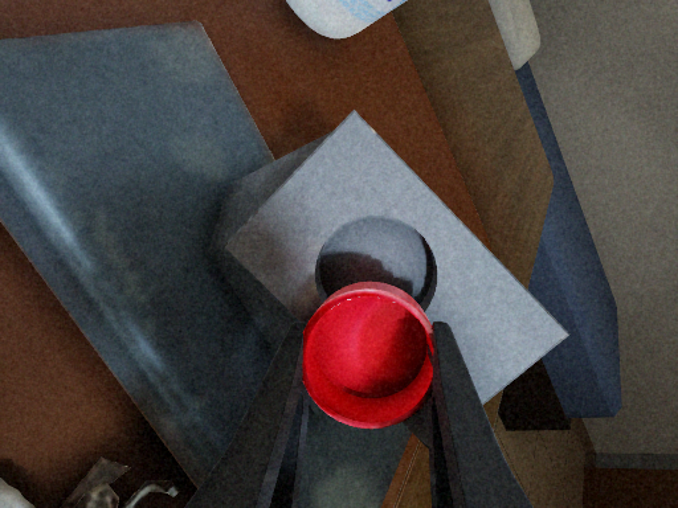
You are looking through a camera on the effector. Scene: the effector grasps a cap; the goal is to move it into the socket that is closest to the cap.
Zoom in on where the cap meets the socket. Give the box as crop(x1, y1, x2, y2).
crop(200, 140, 540, 480)
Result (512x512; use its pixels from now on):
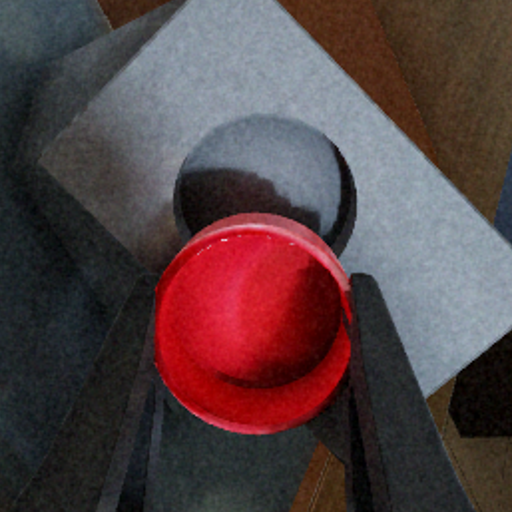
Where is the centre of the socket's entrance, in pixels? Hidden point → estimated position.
(264, 205)
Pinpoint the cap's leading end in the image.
(256, 303)
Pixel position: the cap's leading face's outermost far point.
(252, 392)
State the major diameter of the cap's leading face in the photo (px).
185
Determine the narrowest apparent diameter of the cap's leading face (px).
179
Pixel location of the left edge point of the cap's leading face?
(165, 297)
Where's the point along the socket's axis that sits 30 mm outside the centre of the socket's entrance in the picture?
(262, 258)
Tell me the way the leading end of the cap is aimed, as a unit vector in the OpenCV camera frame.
[0.09, -0.08, 0.99]
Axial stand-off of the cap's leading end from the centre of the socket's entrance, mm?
Hard to tell from nearly end-on: roughly 0 to 9 mm. A look from the side would settle it.
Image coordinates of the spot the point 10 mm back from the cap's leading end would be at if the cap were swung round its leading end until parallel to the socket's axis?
(255, 327)
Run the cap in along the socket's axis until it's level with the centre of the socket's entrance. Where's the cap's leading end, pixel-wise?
(257, 289)
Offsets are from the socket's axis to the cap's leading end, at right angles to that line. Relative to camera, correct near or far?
Near
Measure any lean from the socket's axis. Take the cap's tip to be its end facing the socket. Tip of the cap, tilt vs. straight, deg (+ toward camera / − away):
-6°
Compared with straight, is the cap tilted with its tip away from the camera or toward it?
It's tilted with its tip away from the camera.
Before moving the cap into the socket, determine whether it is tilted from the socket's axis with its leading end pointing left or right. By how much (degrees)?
1° right
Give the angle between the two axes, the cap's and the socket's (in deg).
6
